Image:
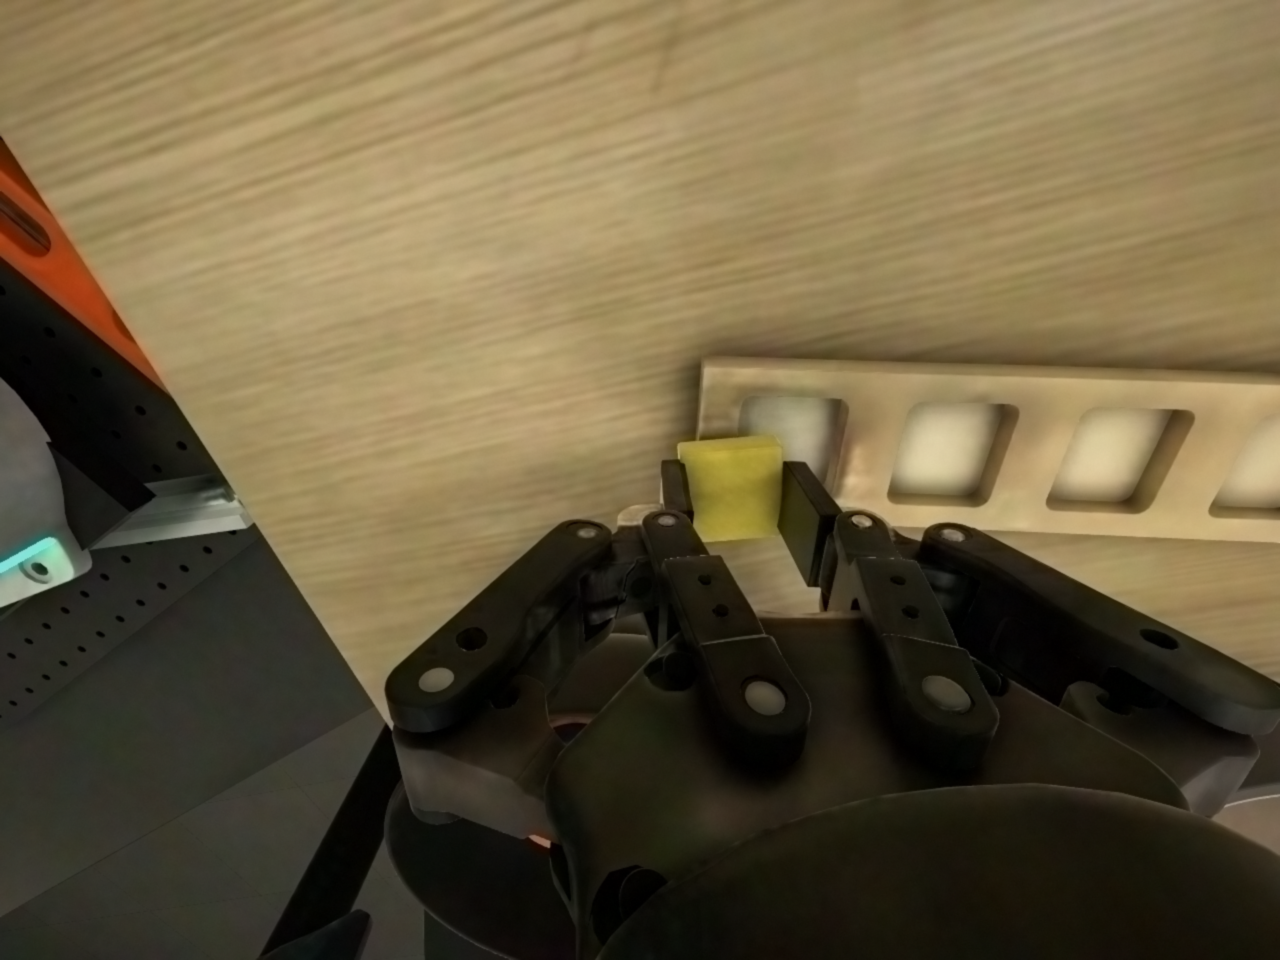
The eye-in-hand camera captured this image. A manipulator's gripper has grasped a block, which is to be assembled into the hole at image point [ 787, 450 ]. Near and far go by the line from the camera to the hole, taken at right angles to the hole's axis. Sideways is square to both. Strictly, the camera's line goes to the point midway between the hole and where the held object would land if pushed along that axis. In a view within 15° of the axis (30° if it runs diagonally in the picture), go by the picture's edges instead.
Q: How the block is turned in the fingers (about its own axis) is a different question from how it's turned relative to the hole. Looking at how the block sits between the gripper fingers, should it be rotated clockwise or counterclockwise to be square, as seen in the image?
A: Clockwise
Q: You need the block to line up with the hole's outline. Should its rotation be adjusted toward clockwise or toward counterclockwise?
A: It should be adjusted toward clockwise.
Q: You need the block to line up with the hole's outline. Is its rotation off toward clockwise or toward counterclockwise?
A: It's off toward counterclockwise.
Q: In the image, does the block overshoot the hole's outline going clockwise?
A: No.
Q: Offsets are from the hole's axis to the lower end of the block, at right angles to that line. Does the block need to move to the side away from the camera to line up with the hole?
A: No
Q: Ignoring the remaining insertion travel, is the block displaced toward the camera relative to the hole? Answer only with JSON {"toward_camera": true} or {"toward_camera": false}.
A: {"toward_camera": false}
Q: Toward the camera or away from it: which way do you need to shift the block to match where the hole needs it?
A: Toward
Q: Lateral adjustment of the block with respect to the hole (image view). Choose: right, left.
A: Right
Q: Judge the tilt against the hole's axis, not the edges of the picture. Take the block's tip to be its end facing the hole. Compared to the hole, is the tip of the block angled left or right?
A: Left.
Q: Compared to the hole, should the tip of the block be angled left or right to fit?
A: Right.
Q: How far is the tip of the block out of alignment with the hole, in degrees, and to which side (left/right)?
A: 4.2 degrees, left
